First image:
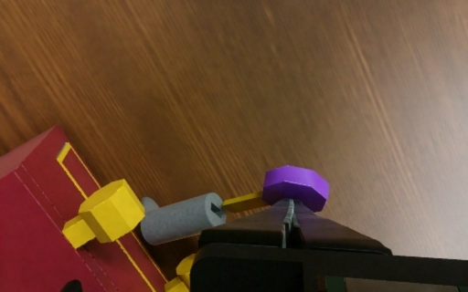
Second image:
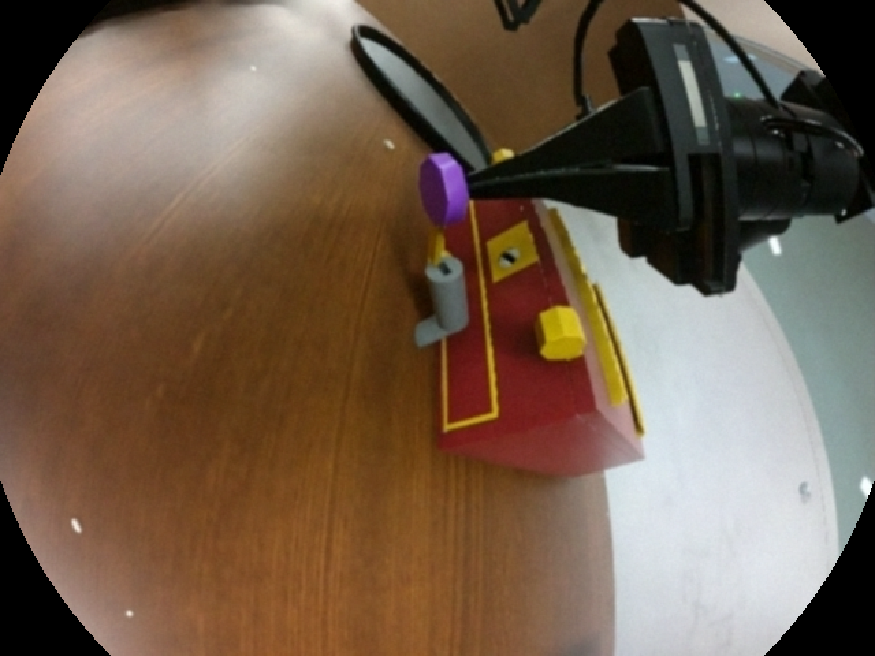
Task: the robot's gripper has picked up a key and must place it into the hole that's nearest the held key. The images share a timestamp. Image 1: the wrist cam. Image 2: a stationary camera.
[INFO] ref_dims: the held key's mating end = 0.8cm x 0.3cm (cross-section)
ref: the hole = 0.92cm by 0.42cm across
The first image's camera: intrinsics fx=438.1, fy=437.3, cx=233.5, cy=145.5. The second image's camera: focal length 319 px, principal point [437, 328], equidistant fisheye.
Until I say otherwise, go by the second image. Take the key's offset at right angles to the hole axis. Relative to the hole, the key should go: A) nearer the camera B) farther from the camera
A

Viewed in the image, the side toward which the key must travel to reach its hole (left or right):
Right

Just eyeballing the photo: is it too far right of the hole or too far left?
It's too far left.

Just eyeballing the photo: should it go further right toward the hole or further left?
It should go further right.

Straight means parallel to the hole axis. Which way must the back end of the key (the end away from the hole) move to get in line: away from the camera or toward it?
Away from the camera

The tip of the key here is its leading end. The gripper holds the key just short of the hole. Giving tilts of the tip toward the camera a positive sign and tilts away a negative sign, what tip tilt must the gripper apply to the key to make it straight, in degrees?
+8°

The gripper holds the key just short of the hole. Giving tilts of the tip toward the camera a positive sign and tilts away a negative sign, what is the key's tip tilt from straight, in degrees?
-8°

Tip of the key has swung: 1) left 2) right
1
